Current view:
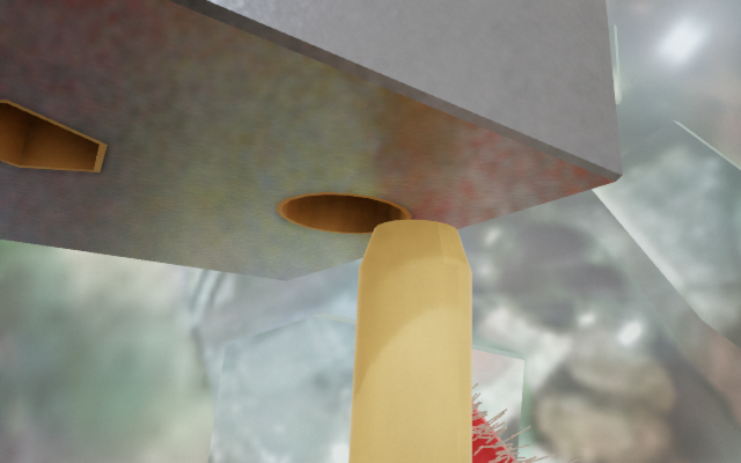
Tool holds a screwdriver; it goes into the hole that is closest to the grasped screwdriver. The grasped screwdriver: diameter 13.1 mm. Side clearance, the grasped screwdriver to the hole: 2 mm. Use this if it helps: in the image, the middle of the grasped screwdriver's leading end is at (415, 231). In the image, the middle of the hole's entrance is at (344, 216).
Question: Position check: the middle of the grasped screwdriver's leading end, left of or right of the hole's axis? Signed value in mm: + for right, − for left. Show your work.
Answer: Leading end at (415, 231), hole at (344, 216)
Gap along the axis ≈ 4.1 mm
Pushed straight in, it lands at (416, 199)
Its miss has a component of 70.9 px right
Scale that way ≈ 7.63 px/mm
Offset = 70.9 / 7.63 = 9.3 mm
Answer: +9.3

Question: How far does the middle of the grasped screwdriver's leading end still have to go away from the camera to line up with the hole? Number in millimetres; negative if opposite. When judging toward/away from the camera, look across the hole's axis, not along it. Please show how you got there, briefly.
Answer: Leading end at (415, 231), hole at (344, 216)
Gap along the axis ≈ 4.1 mm
Pushed straight in, it lands at (416, 199)
Its miss has a component of 20.0 px toward the camera
Scale that way ≈ 2.42 px/mm
Offset = 20.0 / 2.42 = 8.3 mm
Answer: +8.3
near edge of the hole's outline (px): (341, 194)
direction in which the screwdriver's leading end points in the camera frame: [0.05, -0.96, 0.26]
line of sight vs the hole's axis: 73°
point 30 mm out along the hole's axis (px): (328, 449)
